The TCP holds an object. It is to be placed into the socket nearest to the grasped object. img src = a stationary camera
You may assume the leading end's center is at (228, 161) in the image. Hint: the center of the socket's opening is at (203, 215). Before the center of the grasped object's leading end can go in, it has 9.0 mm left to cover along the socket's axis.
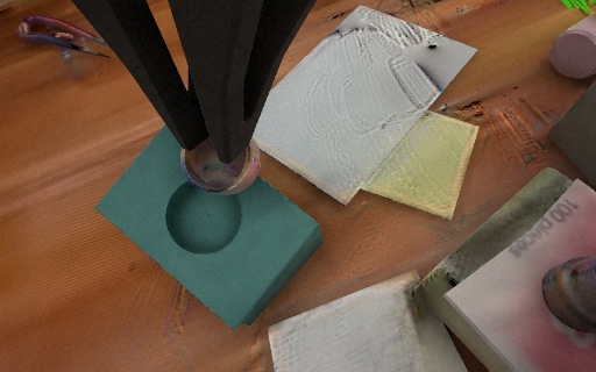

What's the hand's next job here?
Swing the object's tail end 4 deg toward the top of the picture and 7 deg toward the viewer, pivoting on its leading end. Shift the object 23.9 mm toward the bottom of the picture and 4.6 mm away from the viewer. Then guide it straight in.
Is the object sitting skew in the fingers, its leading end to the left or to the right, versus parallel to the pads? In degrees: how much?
Left, 1 deg
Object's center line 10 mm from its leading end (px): (217, 157)
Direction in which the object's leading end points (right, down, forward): [0.19, 0.08, 0.98]
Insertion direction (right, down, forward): [0.05, 0.11, 0.99]
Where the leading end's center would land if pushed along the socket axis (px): (233, 164)
